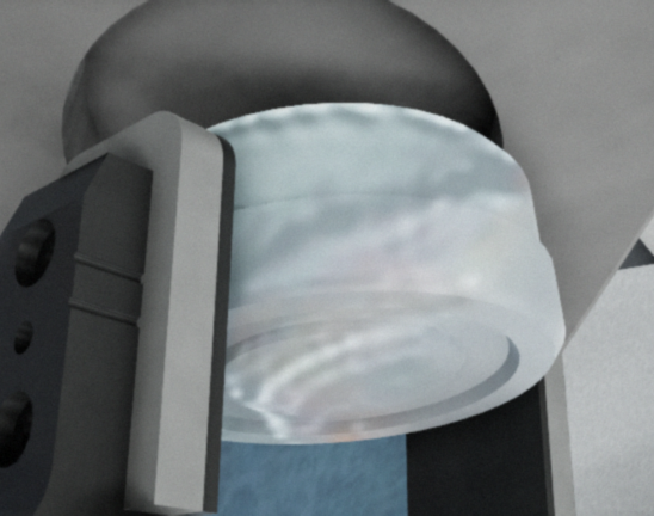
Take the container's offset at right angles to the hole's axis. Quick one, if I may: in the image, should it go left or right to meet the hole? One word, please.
left
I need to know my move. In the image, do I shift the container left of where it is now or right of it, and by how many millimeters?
Left of it, 5.8 mm
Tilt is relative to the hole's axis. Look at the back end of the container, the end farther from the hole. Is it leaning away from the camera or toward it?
Away
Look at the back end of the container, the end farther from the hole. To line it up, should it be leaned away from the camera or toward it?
Toward it
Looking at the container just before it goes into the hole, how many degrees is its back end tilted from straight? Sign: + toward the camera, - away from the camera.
-17°
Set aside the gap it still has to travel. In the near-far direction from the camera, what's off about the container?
It's too near the camera.
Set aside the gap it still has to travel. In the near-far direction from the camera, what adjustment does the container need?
Move it farther from the camera.
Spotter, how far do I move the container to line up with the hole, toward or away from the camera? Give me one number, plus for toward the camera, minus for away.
-0.7 mm
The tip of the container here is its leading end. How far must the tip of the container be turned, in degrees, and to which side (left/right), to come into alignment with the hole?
8 degrees, right
